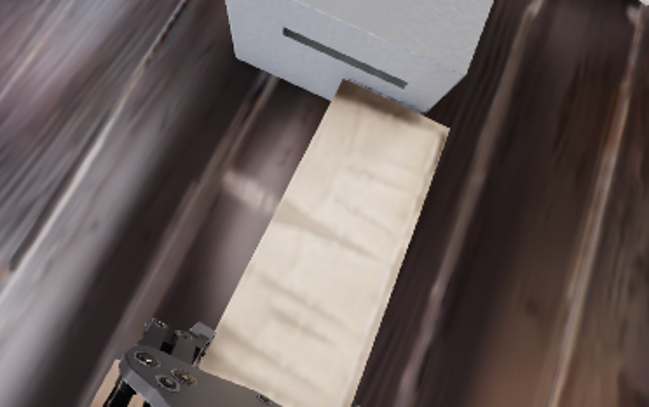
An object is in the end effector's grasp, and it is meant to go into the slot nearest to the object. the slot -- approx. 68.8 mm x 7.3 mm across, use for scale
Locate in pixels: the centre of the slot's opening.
(344, 58)
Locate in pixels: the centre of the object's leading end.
(395, 104)
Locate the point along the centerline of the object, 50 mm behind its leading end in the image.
(361, 182)
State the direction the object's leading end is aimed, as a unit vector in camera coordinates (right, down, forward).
[0.42, -0.83, 0.36]
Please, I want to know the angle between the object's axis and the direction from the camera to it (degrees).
56°
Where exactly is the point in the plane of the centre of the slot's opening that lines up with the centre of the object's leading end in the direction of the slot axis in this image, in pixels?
(396, 100)
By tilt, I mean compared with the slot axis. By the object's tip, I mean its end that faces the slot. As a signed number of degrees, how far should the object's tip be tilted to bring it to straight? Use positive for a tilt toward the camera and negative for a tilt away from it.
+6°
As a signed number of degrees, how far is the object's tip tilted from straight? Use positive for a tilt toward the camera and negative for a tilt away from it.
-6°
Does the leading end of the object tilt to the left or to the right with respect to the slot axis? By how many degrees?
Right, 1°
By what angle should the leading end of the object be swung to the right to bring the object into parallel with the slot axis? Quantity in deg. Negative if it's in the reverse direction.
-1
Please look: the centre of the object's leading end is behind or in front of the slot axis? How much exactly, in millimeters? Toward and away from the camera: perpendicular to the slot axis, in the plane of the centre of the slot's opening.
Behind, 19.2 mm
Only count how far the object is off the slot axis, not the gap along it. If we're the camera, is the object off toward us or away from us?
away from us
